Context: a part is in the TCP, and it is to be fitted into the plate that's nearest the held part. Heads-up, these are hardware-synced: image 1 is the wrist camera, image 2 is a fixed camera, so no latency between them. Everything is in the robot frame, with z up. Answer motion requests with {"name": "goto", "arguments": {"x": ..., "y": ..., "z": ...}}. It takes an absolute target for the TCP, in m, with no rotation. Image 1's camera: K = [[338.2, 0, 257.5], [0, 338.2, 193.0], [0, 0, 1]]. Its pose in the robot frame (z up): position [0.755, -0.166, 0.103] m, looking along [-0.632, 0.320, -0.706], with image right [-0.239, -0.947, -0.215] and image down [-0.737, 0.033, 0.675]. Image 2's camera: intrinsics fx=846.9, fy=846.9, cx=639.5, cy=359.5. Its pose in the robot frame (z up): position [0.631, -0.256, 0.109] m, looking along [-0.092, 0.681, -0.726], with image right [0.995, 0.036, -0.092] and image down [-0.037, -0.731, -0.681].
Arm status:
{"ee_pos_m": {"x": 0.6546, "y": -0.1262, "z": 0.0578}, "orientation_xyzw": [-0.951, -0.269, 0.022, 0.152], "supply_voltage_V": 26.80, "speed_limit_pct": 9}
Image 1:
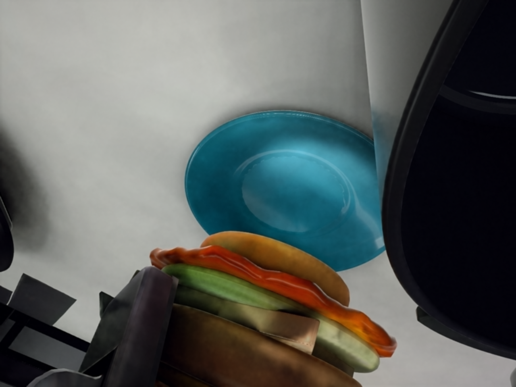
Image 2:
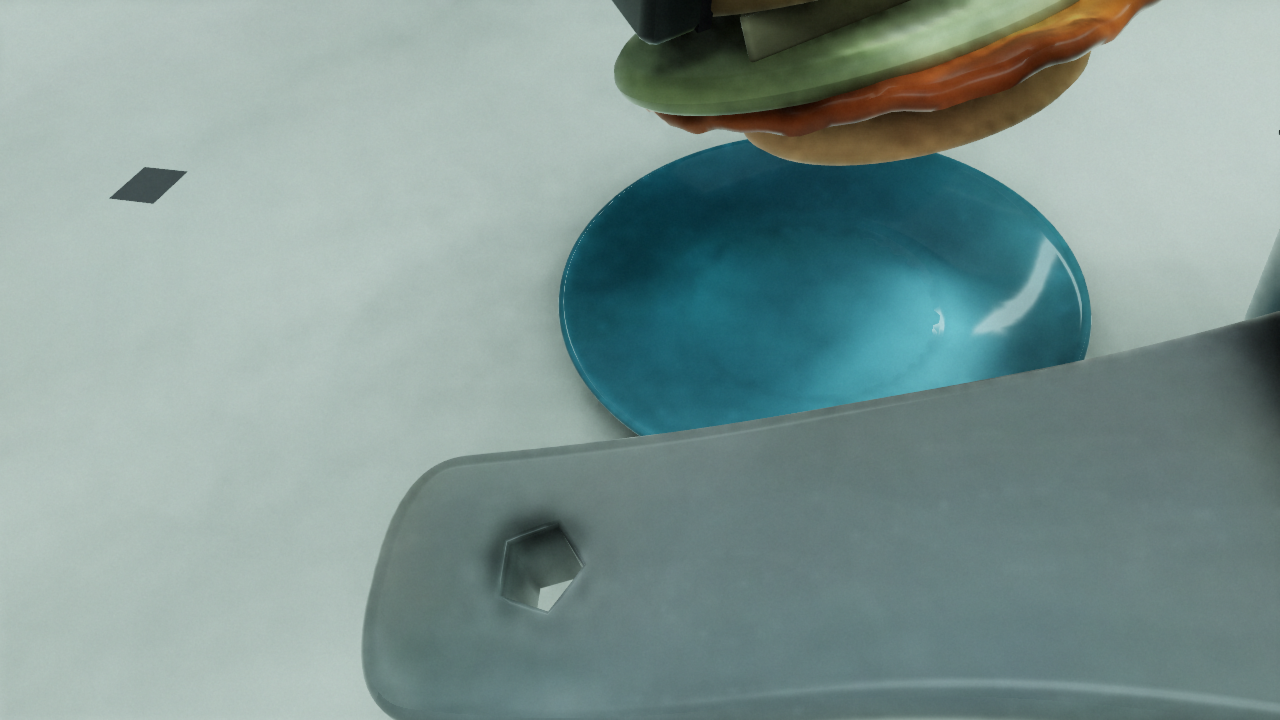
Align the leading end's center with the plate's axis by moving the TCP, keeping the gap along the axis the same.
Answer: {"name": "goto", "arguments": {"x": 0.6418, "y": -0.1226, "z": 0.0578}}
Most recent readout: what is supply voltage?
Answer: 26.80 V
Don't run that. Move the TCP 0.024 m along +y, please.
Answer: {"name": "goto", "arguments": {"x": 0.6546, "y": -0.1022, "z": 0.0578}}
